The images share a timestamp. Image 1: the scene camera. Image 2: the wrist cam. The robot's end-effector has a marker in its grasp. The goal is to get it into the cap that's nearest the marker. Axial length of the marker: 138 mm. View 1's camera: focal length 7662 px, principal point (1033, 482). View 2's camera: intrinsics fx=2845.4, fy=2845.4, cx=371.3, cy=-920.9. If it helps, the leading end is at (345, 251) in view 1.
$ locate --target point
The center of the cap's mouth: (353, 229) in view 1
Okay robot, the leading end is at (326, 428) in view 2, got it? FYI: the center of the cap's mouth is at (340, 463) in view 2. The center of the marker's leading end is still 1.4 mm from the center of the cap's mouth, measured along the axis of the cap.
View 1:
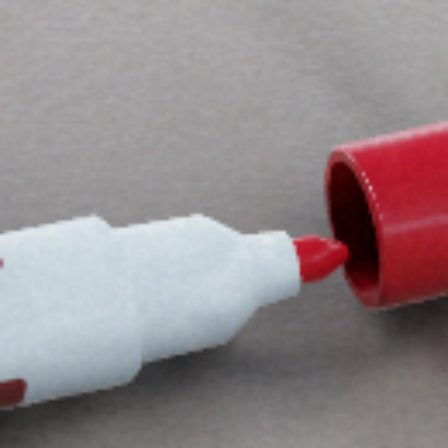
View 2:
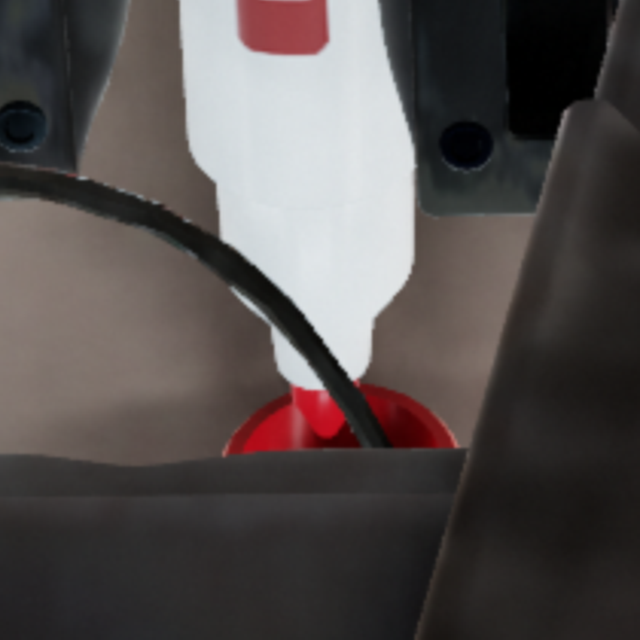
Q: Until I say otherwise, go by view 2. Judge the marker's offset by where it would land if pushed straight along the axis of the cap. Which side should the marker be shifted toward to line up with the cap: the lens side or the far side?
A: the lens side

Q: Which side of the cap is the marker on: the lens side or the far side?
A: the far side

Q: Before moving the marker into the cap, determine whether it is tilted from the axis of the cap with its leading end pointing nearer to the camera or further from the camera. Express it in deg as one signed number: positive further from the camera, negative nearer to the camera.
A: 1.6

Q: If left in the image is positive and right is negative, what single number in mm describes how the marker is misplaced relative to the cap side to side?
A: +1 mm

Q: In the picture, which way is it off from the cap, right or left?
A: left

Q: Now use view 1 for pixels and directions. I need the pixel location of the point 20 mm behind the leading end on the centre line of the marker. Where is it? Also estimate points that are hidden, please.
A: (153, 291)

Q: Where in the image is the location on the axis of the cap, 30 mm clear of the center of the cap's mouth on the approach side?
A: (64, 295)

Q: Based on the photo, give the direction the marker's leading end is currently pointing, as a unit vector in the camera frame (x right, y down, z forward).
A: [0.90, -0.20, 0.38]

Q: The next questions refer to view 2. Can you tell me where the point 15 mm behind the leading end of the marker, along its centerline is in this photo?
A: (318, 245)

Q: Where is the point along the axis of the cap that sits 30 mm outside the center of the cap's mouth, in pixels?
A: (326, 80)

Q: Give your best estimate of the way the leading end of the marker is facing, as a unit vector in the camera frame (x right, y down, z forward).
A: [0.04, 0.96, 0.28]

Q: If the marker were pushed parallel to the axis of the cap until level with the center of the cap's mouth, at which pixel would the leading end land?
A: (327, 445)

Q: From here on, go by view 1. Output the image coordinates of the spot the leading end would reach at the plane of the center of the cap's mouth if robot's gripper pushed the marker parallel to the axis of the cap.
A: (358, 249)
